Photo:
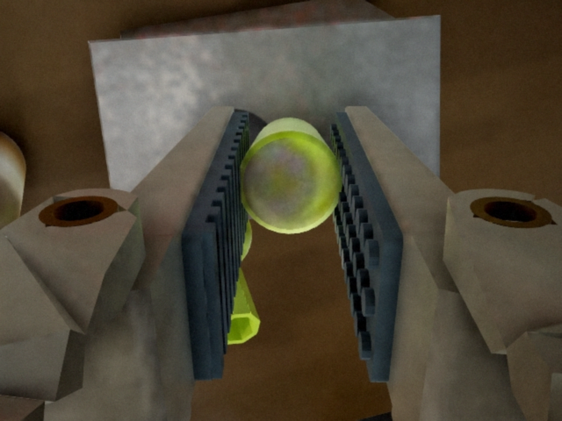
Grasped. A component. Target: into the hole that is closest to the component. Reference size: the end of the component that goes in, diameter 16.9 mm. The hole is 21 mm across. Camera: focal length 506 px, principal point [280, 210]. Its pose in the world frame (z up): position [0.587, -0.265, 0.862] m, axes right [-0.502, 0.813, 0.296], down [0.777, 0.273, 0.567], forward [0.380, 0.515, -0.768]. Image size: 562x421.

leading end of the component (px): [289, 153]
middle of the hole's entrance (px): [234, 154]
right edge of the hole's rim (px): [279, 154]
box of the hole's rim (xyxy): [189, 108, 279, 198]
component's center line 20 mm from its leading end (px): [289, 167]
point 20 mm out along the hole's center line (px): [224, 168]
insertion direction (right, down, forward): [0.01, -0.24, 0.97]
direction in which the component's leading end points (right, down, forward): [0.01, -0.25, 0.97]
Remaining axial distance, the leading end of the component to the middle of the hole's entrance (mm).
Unclear from nearly end-on: probably 0 to 7 mm. A side view would settle it.
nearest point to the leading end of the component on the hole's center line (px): [234, 155]
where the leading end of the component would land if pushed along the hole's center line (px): [289, 153]
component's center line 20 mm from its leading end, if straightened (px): [289, 166]
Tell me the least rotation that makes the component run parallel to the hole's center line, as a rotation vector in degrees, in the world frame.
[0, -1, 0]
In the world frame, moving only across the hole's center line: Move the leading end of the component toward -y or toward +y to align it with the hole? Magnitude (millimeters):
-y, 10.2 mm
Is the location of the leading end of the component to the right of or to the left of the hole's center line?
right
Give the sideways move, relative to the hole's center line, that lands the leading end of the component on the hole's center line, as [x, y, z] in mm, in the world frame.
[6.7, -10.2, -3.7]
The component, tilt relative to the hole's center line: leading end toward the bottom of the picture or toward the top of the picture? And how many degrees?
up, 1°
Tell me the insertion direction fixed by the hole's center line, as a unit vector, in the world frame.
[0.18, 0.44, -0.88]
